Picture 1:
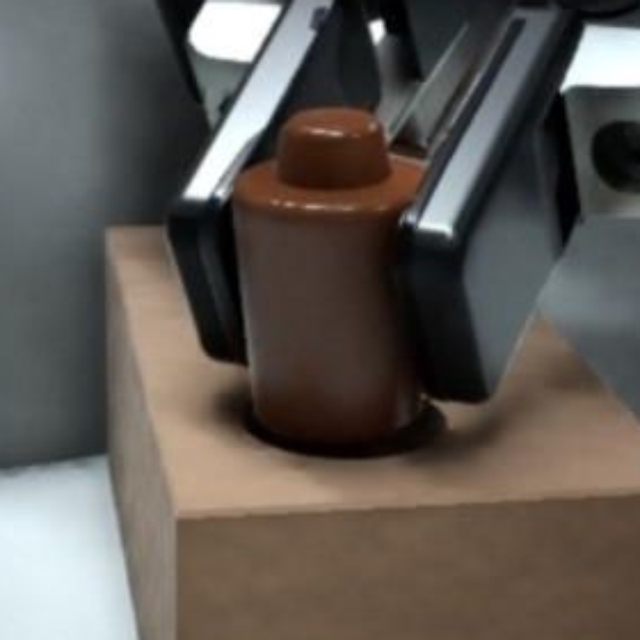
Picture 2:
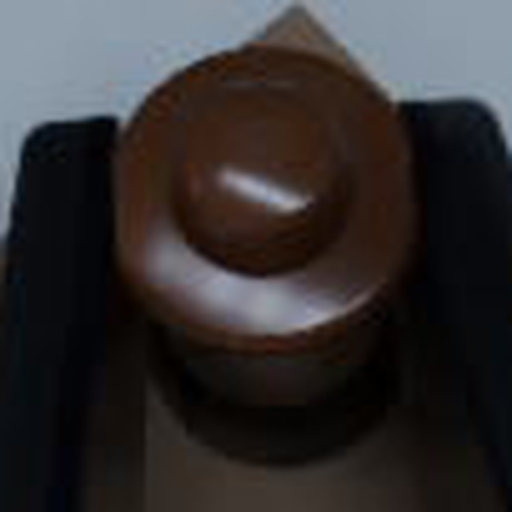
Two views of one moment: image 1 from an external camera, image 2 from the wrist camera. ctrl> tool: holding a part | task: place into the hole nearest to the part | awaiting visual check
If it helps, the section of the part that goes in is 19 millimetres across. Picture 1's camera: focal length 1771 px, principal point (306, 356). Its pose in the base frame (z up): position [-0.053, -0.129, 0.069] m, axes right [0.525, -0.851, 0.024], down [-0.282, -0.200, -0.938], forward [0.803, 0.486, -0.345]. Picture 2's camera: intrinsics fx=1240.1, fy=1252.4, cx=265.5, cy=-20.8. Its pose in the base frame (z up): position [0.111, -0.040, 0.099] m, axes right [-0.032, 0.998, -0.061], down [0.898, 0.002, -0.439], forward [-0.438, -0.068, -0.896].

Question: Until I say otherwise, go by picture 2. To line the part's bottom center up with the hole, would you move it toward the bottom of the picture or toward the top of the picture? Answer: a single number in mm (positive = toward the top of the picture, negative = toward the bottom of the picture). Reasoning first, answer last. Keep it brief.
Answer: Bottom at (273, 294), hole at (279, 324)
Gap along the axis ≈ 1.7 mm
Pushed straight in, it lands at (274, 298)
Its miss has a component of 25.3 px toward the top of the picture
Scale that way ≈ 13.02 px/mm
Offset = 25.3 / 13.02 = 1.9 mm
Answer: -1.9
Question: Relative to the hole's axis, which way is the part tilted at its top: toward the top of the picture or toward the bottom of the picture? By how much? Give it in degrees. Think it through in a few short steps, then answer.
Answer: Bottom at (273, 294)
20 mm back along its center line: (264, 209)
If it were straight, that would be at (255, 225)
The difference has a component of 16.2 px toward the top of the picture
At about 15.6 px/mm, that's 16.2 / 15.6 = 1.0 mm
Its top leans asin(1.0 / 20) = 3° that way, so its bottom points toward the bottom of the picture
Answer: Up, 3°
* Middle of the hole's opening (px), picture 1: (343, 418)
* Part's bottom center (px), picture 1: (337, 409)
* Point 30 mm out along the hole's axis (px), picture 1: (353, 129)
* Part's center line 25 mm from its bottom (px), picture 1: (333, 168)
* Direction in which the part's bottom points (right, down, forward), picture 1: [0.03, 0.93, 0.37]
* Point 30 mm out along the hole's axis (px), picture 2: (252, 220)
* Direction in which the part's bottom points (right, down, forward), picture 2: [0.03, 0.49, 0.87]
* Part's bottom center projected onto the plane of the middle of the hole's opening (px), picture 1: (337, 425)
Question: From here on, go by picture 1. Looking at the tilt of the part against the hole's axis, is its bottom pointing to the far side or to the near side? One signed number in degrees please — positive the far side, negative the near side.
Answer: 2
